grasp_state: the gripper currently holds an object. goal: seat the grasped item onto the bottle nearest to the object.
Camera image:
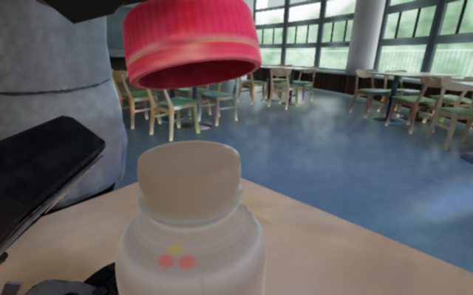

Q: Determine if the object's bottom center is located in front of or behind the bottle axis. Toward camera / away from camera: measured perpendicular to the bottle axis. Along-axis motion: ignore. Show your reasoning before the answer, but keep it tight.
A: Bottom at (198, 76), bottle at (190, 155)
Gap along the axis ≈ 29.2 mm
Pushed straight on, it lands at (201, 160)
Its miss has a component of 5.3 px toward the viewer
Scale that way ≈ 1.02 px/mm
Offset = 5.3 / 1.02 = 5.2 mm
=> in front
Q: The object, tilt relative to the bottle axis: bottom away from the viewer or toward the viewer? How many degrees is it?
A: toward, 15 degrees
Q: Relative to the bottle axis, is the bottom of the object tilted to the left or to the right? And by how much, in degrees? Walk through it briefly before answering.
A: Bottom at (198, 76)
10 mm back along its center line: (192, 44)
If it were straight, that would be at (197, 43)
The difference has a component of 4.4 px to the left
At about 3.24 px/mm, that's 4.4 / 3.24 = 1.4 mm
Its tail end leans asin(1.4 / 10) = 8° that way, so its bottom points to the right
=> right, 8 degrees
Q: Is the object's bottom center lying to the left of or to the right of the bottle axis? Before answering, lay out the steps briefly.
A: Bottom at (198, 76), bottle at (190, 155)
Gap along the axis ≈ 29.2 mm
Pushed straight on, it lands at (201, 160)
Its miss has a component of 10.5 px to the right
Scale that way ≈ 2.76 px/mm
Offset = 10.5 / 2.76 = 3.8 mm
=> right
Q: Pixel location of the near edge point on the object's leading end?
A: (196, 60)
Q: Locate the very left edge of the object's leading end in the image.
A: (131, 85)
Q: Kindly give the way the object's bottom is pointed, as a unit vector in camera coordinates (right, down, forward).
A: [0.16, 0.98, 0.10]
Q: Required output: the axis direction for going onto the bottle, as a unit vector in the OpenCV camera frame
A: [-0.02, 0.94, 0.34]
